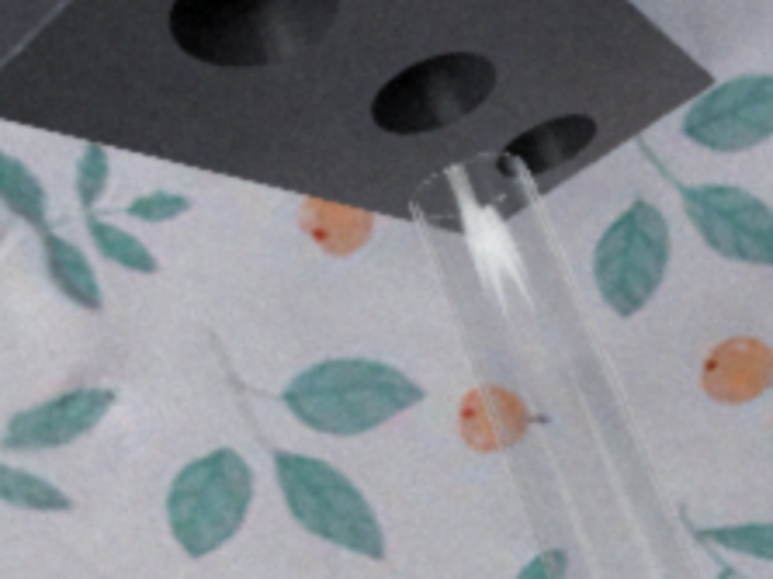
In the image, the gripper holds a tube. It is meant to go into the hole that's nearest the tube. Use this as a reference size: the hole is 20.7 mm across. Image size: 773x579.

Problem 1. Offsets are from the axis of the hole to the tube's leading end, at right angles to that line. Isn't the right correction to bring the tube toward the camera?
Yes

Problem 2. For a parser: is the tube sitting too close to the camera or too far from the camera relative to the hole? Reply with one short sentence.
It is too far from the camera.
